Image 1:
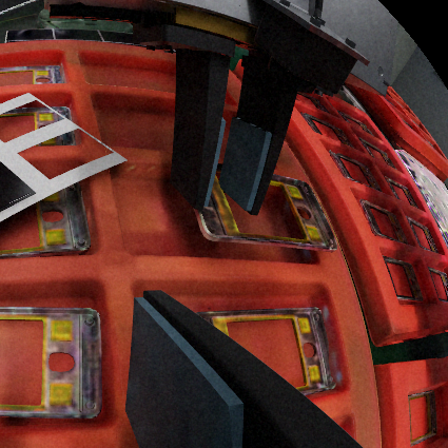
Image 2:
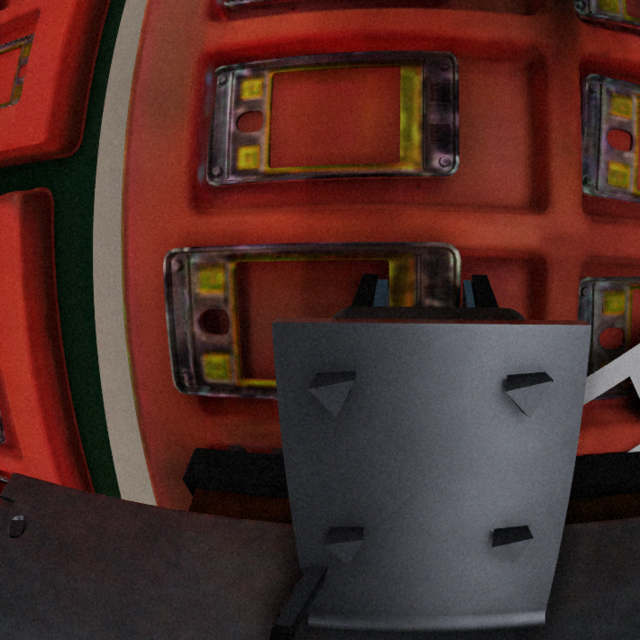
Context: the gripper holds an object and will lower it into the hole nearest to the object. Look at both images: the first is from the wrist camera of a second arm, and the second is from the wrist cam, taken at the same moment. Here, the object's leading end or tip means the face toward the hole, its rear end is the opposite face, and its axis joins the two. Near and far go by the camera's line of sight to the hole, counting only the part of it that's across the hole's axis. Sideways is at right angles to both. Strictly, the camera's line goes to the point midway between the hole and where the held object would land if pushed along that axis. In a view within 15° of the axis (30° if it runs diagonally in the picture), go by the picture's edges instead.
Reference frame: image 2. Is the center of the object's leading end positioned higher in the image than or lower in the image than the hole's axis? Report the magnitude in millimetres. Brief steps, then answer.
Leading end at (304, 321), hole at (360, 340)
Gap along the axis ≈ 14.8 mm
Pushed straight in, it lands at (314, 314)
Its miss has a component of 25.9 px toward the top of the picture
Scale that way ≈ 2.87 px/mm
Offset = 25.9 / 2.87 = 9.0 mm
Answer: Higher, 9.0 mm
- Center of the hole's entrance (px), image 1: (225, 208)
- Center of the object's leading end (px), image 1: (264, 208)
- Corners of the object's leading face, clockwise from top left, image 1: (175, 163), (304, 186), (335, 254), (202, 242)
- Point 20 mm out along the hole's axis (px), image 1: (240, 186)
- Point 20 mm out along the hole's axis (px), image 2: (352, 354)
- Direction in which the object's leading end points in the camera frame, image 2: [0.00, -0.18, 0.98]
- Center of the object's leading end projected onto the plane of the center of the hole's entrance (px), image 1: (252, 223)
